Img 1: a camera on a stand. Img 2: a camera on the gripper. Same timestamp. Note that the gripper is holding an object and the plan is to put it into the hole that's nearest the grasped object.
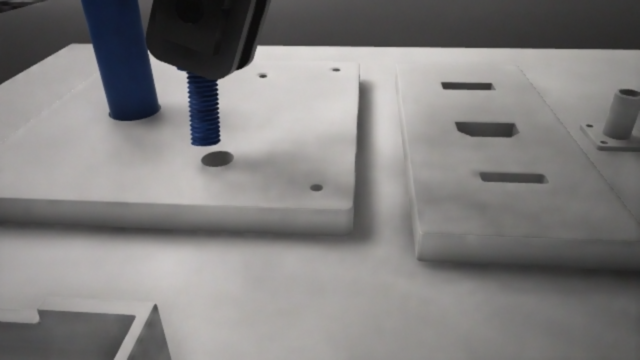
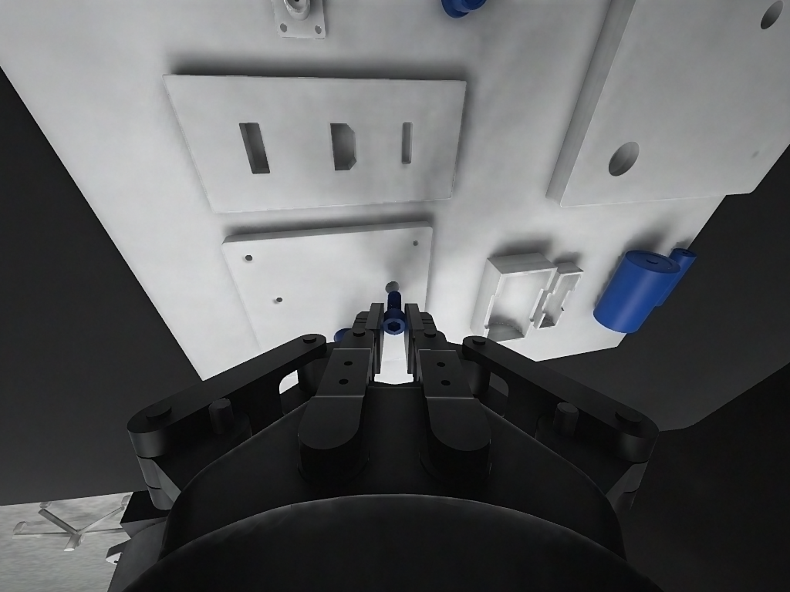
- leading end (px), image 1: (205, 142)
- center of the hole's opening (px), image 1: (217, 158)
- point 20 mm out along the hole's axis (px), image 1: (208, 92)
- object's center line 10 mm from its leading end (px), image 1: (203, 107)
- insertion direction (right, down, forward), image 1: [0.01, 0.85, 0.53]
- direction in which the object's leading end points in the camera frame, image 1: [-0.02, 0.94, 0.33]
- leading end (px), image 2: (394, 295)
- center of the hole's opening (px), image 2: (392, 287)
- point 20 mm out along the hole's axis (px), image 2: (399, 307)
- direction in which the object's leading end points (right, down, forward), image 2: [0.00, -0.60, 0.80]
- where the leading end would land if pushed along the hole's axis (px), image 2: (392, 291)
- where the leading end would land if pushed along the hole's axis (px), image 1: (208, 158)
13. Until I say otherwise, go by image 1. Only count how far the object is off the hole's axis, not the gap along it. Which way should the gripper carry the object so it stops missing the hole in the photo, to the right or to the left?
It should carry it to the right.
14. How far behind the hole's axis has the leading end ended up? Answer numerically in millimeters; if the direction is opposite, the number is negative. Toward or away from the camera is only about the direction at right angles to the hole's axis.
0.7
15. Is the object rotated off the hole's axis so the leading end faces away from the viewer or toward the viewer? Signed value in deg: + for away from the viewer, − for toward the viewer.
-12
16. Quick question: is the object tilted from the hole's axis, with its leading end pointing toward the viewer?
yes
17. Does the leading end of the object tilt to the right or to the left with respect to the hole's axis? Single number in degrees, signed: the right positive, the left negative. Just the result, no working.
-5
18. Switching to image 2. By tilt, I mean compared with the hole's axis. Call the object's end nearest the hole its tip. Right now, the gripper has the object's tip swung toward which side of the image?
Right
